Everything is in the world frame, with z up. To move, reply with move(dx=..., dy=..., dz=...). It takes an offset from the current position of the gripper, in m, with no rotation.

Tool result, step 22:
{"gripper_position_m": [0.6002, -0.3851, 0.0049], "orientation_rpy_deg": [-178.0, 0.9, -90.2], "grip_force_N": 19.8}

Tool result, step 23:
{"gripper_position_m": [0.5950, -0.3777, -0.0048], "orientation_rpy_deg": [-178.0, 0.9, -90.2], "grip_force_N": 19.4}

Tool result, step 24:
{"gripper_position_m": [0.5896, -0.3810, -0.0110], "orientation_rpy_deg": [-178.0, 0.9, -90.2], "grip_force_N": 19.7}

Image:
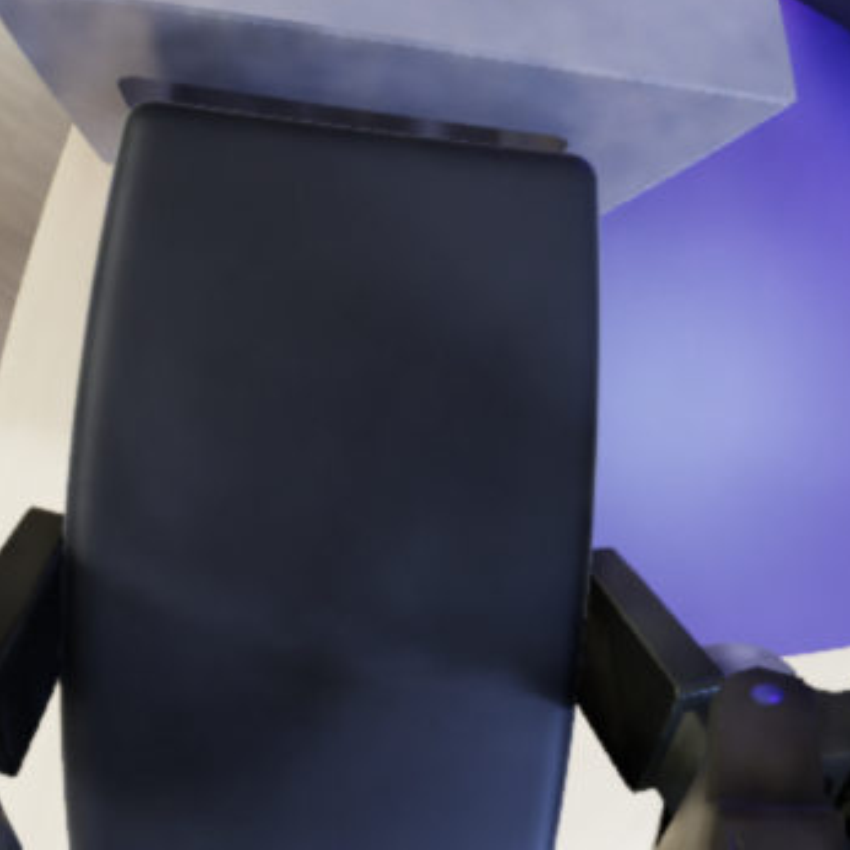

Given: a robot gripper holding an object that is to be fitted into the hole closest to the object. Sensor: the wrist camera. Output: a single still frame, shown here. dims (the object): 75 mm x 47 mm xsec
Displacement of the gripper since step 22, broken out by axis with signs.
[-0.0106, 0.0041, -0.0159]

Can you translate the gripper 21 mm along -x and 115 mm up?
move(dx=-0.0210, dy=0.0000, dz=0.1150)
